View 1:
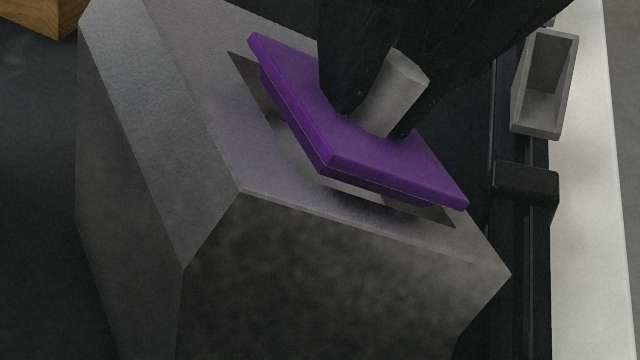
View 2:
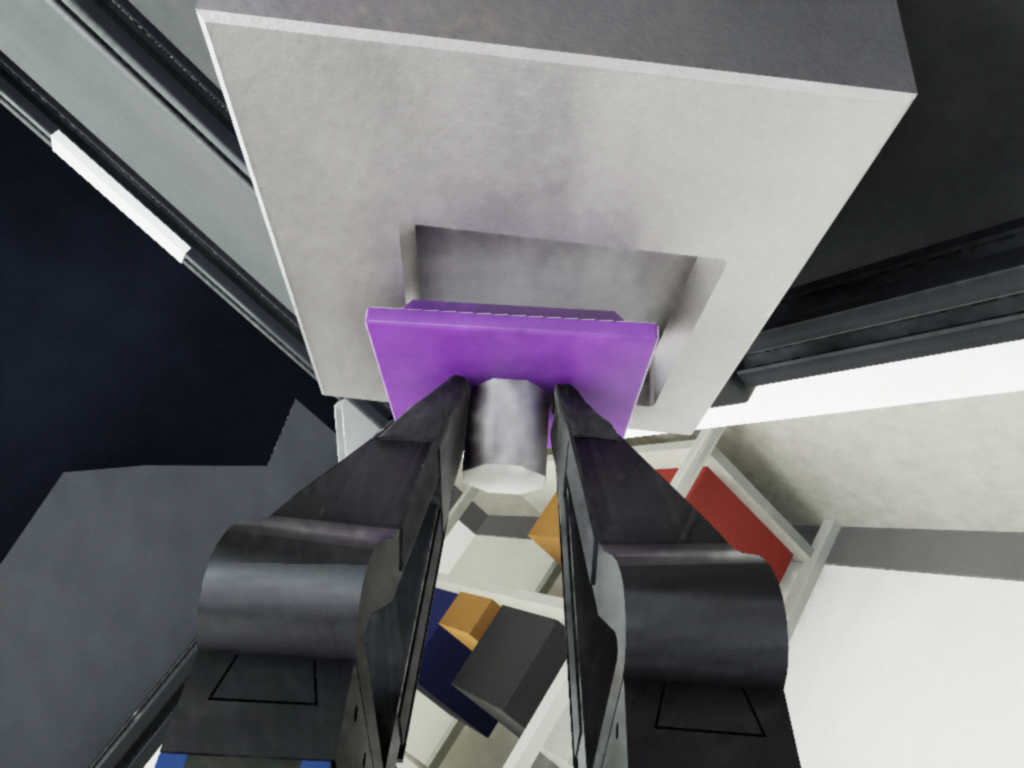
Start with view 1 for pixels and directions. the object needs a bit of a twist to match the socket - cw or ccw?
cw
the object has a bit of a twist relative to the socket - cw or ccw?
ccw
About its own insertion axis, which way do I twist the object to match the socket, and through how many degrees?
Clockwise, through 3 degrees.
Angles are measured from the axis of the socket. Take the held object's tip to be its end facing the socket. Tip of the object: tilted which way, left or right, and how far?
2° to the left
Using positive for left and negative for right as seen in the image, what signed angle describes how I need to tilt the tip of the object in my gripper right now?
-2°
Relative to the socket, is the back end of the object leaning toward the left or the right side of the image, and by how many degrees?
Toward the right side, 2 degrees
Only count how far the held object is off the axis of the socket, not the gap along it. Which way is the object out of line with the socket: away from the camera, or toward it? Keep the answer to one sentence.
It is out of line toward the camera.
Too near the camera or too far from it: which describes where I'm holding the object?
Too near the camera.
